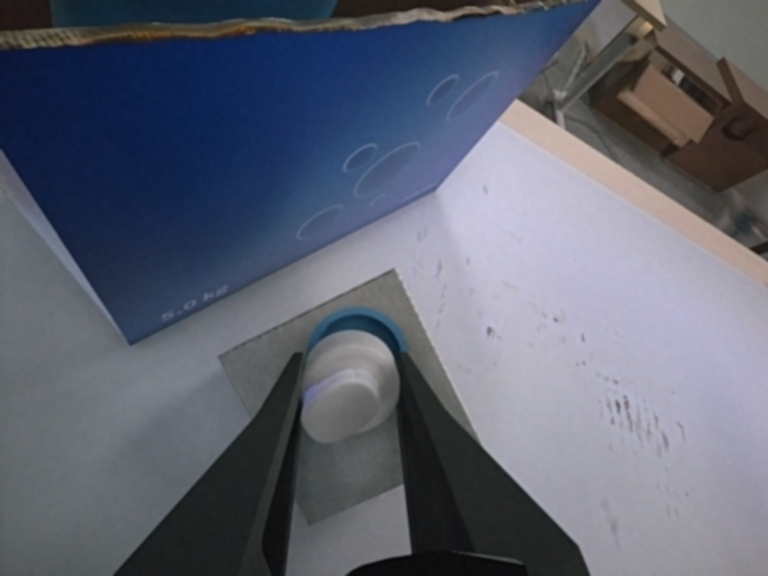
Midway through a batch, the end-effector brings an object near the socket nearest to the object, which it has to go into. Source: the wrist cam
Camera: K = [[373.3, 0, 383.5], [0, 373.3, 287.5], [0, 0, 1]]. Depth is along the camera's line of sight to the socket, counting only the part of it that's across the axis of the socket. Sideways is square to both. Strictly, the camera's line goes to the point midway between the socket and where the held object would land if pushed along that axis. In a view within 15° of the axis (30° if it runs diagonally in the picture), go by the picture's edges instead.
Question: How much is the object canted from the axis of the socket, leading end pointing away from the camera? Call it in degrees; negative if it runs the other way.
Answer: -5

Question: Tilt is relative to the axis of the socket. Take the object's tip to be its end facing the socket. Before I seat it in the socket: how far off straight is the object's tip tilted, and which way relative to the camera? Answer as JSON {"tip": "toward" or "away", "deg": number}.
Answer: {"tip": "toward", "deg": 5}

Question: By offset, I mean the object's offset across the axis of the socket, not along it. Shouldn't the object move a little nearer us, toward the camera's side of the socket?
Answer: Yes

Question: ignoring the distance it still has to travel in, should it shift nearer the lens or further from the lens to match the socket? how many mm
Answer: nearer the lens, 2.1 mm

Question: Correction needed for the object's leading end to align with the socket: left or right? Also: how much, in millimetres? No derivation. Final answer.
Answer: right, 0.3 mm

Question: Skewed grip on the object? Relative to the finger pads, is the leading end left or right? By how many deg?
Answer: 0 degrees
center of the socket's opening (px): (357, 357)
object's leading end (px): (350, 372)
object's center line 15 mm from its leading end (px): (351, 393)
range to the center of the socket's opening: 15.4 cm
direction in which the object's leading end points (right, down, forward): [-0.10, -0.24, 0.97]
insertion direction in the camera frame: [0.04, -0.10, 0.99]
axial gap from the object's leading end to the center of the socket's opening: 12.9 mm
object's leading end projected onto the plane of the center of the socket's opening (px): (354, 362)
